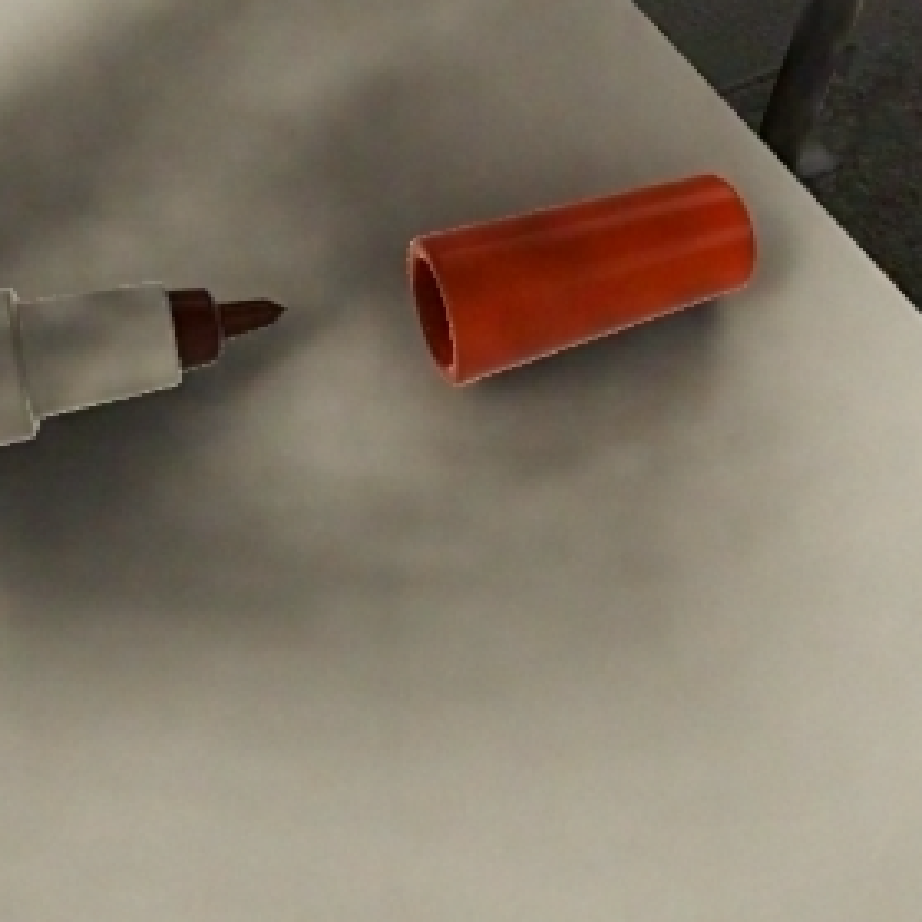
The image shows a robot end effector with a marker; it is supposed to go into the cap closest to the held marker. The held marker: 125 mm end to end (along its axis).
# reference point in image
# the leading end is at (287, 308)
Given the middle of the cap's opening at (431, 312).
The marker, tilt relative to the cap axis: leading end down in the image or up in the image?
down

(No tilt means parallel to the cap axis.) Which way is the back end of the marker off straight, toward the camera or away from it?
Toward the camera, by 4°.

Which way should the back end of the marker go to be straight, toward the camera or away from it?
Away from the camera, by 4°.

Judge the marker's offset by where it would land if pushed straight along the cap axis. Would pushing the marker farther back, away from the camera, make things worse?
Yes

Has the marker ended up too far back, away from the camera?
Yes

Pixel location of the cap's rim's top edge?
(417, 257)

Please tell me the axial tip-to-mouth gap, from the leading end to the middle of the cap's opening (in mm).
14.1 mm

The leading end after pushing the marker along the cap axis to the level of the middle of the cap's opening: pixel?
(411, 275)

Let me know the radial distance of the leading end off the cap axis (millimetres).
6.7 mm
